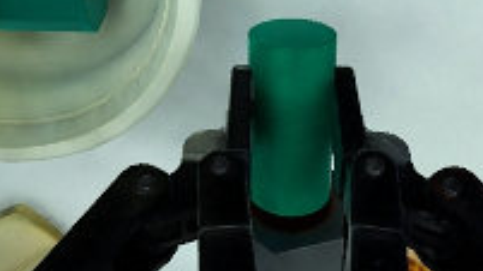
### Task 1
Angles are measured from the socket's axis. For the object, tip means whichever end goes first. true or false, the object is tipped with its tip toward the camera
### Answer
true
